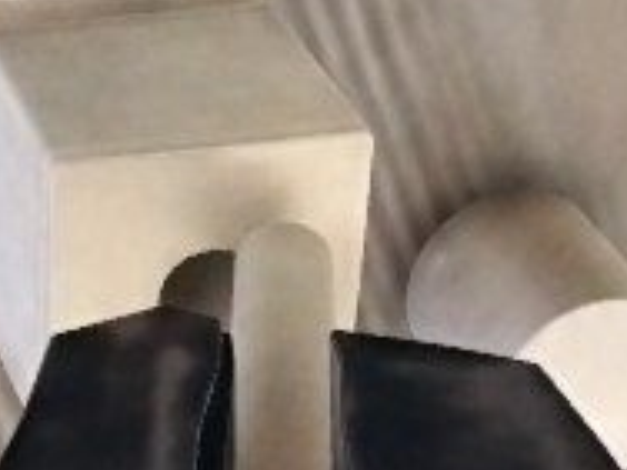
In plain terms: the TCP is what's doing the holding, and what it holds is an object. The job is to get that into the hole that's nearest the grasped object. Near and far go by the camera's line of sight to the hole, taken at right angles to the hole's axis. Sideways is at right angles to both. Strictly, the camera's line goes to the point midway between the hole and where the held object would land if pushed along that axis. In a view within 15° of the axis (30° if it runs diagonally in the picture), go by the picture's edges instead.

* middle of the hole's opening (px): (209, 296)
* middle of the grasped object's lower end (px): (284, 263)
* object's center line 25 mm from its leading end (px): (284, 427)
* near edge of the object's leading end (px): (263, 223)
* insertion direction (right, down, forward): [-0.32, -0.53, 0.78]
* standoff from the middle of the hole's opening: 5.6 mm
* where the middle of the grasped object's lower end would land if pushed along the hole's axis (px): (263, 230)
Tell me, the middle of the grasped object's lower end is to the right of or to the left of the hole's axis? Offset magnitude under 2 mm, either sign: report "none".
right
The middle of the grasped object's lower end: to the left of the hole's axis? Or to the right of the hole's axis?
right
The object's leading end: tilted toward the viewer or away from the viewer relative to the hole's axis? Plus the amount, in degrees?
away, 11°
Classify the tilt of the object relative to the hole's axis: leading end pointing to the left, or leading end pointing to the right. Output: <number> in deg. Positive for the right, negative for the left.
17
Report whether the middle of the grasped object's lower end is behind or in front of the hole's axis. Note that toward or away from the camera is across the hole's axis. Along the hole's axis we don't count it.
in front
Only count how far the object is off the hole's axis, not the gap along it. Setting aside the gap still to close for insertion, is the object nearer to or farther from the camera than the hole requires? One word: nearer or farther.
nearer
